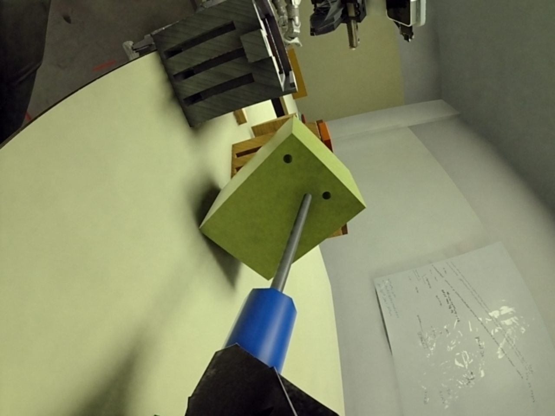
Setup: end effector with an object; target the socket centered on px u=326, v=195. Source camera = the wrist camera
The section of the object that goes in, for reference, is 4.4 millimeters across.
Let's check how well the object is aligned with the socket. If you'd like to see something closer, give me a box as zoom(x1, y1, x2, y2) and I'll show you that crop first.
zoom(260, 150, 360, 250)
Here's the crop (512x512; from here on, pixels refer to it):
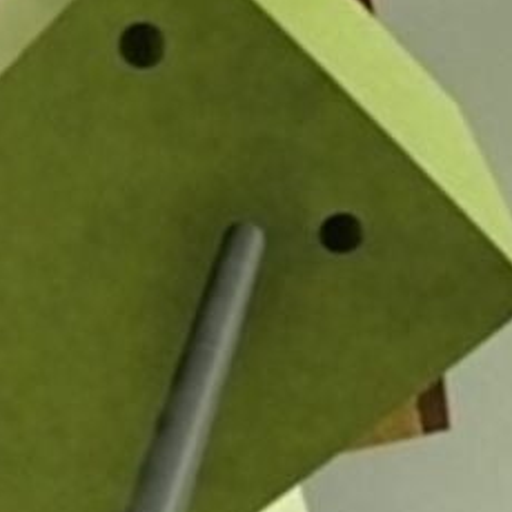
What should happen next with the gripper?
Tilt the object's tail end 9.3 degrees to the right and 3.3 degrees away from the viewer, pivoting on its leading end. Move the object 10.2 mm to the right and 3.1 mm away from the viewer. Then push it straight in.
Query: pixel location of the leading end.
(245, 233)
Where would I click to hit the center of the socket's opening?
(341, 233)
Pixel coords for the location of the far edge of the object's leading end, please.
(248, 251)
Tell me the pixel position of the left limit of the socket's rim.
(318, 236)
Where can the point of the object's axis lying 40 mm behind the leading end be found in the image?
(177, 440)
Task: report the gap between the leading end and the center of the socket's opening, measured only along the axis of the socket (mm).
2.7 mm
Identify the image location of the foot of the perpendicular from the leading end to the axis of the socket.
(344, 245)
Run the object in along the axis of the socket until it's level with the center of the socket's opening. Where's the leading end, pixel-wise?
(244, 222)
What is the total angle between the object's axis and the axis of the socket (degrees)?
9.8 degrees
